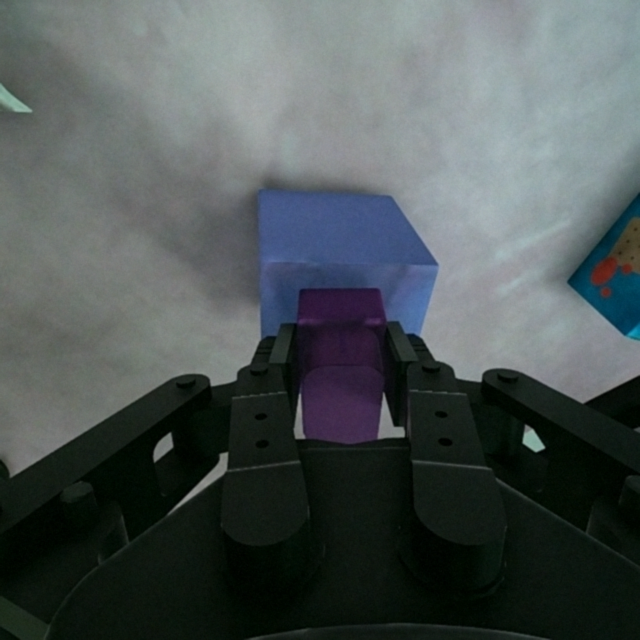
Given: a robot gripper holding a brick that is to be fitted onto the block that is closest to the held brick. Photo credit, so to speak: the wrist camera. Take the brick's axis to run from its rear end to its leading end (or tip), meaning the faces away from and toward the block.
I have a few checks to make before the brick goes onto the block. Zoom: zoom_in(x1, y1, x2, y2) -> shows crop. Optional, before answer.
zoom_in(130, 150, 520, 540)
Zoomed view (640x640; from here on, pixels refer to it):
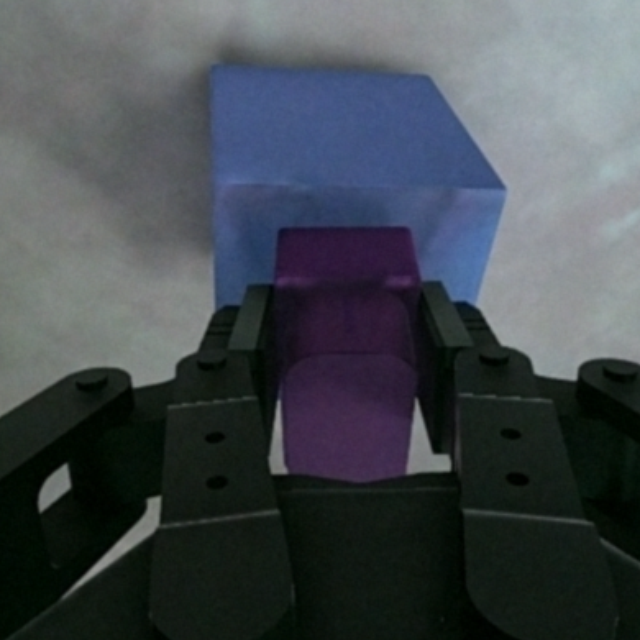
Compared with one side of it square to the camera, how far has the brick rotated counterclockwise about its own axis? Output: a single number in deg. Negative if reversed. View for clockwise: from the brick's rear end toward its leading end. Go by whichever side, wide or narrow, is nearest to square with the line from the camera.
-3
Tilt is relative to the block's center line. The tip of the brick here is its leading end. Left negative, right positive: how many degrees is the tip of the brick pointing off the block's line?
7°
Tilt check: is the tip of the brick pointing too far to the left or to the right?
right
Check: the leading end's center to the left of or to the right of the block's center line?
left
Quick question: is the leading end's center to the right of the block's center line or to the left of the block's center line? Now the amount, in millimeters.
4 mm left
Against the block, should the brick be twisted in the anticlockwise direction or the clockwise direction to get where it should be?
clockwise
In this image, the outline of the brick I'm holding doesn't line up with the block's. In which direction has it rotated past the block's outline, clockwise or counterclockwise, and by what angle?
Counterclockwise, 5°.
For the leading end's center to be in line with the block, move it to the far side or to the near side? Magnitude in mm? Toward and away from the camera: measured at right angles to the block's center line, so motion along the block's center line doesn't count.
3 mm to the near side
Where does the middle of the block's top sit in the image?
x=350, y=304
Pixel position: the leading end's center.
x=342, y=331
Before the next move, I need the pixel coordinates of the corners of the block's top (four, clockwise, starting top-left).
x=211, y=183, x=512, y=183, x=452, y=395, x=215, y=405
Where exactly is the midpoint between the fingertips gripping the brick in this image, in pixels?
x=345, y=333
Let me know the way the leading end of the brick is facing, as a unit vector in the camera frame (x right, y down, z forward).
[0.00, -0.61, 0.79]
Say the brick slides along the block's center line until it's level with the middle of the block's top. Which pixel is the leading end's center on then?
x=338, y=317
